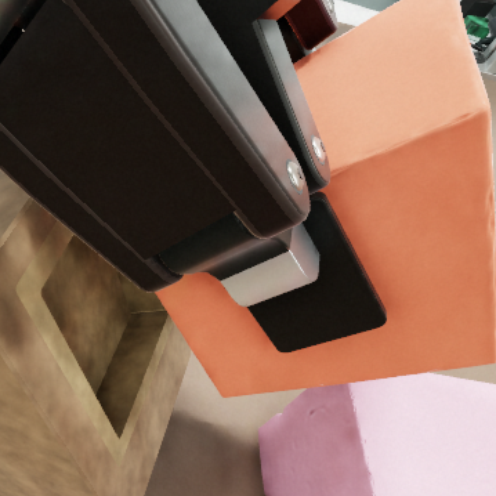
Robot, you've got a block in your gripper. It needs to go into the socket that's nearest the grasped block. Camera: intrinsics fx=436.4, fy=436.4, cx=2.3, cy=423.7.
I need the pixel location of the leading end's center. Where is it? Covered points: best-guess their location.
(198, 268)
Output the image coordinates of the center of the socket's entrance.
(121, 303)
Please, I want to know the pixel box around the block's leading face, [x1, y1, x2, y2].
[129, 130, 243, 404]
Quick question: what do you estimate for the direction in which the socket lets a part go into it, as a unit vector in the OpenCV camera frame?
[-0.77, -0.08, 0.63]
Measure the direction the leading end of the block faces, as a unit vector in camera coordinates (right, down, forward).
[-0.68, 0.09, 0.72]
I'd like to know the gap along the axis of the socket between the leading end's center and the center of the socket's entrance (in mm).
19.0 mm
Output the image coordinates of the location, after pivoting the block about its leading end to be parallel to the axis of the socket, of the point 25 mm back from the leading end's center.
(292, 255)
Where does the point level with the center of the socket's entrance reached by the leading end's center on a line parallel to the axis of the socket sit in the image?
(140, 276)
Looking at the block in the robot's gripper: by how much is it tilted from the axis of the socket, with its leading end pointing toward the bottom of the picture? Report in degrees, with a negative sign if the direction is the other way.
12
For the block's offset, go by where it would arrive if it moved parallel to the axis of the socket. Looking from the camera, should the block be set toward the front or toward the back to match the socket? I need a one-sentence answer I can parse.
It should be set toward the front.
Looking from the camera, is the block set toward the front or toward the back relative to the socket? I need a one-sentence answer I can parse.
It is set toward the back.
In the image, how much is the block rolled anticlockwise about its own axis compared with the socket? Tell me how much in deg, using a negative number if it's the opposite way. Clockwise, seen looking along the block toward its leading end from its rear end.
1
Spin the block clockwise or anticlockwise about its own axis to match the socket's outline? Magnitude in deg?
clockwise, 1°
